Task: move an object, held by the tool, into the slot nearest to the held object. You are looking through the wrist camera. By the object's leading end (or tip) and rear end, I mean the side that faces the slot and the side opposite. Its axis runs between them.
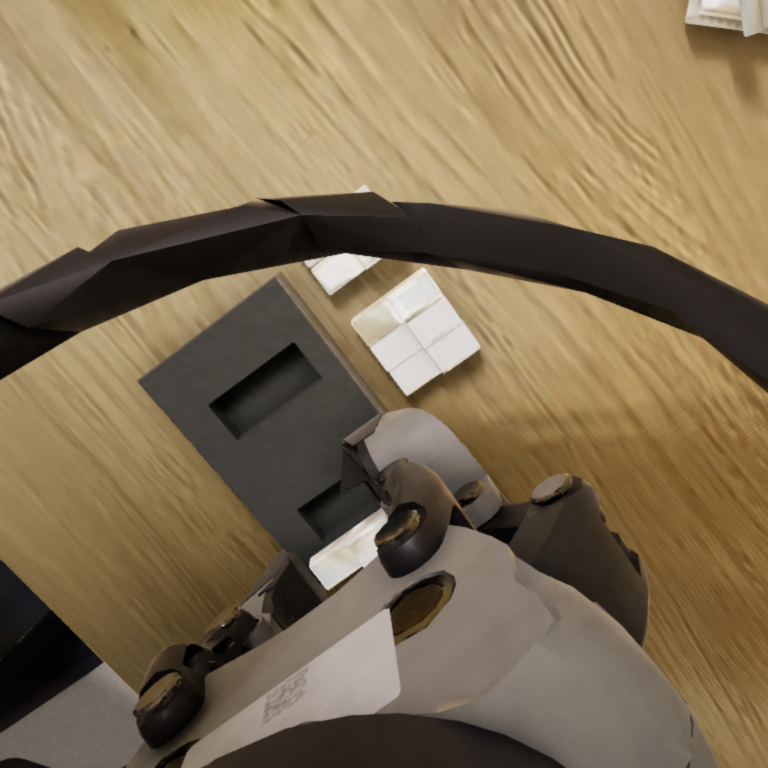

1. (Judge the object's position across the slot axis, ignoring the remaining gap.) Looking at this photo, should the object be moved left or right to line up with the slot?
It should be moved left.
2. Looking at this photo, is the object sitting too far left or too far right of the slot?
It's sitting too far right.
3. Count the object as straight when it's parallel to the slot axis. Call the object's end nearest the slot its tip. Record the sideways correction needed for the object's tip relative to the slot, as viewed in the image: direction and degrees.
Right, 2°
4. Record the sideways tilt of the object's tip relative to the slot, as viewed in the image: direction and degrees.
Left, 2°
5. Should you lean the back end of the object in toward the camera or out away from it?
away
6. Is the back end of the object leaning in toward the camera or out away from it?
toward
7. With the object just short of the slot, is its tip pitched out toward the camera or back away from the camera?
Back away from the camera
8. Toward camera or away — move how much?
11 mm toward the camera.
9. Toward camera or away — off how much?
11 mm away from the camera.
